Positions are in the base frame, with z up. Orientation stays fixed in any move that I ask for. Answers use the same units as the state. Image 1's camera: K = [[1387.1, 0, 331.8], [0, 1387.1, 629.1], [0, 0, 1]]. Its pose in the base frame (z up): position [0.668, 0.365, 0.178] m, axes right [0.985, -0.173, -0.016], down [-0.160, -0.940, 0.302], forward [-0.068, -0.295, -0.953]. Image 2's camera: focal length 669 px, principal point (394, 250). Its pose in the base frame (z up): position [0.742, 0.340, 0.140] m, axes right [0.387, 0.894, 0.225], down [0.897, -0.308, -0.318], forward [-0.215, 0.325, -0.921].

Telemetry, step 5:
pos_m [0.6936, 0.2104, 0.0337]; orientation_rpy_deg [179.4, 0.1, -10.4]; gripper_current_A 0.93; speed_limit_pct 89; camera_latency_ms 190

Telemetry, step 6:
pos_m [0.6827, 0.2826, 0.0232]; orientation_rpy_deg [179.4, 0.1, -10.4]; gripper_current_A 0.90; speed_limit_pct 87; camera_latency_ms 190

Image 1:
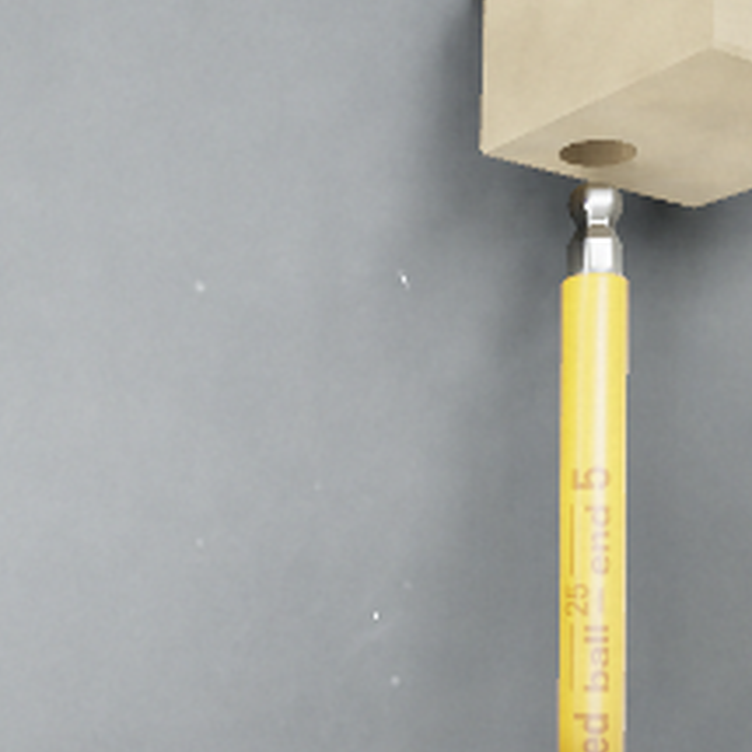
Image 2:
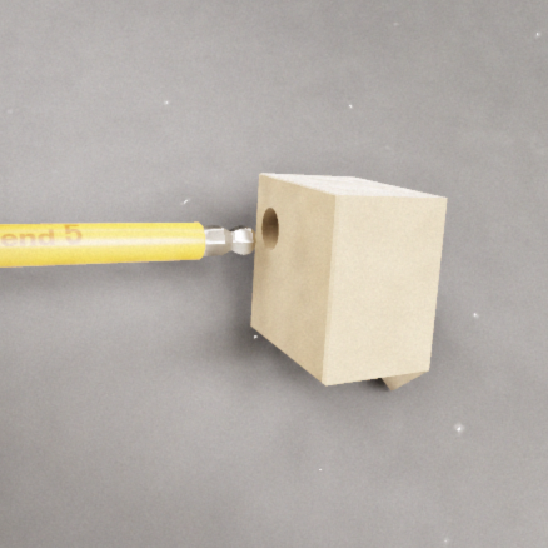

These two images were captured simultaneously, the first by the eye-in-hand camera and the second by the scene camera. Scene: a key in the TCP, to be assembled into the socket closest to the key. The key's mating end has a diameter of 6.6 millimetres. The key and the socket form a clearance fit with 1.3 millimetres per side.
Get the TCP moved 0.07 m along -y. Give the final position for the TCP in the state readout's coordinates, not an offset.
[0.6827, 0.2126, 0.0232]
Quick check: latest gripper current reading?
0.90 A
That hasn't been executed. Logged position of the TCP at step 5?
[0.6936, 0.2104, 0.0337]
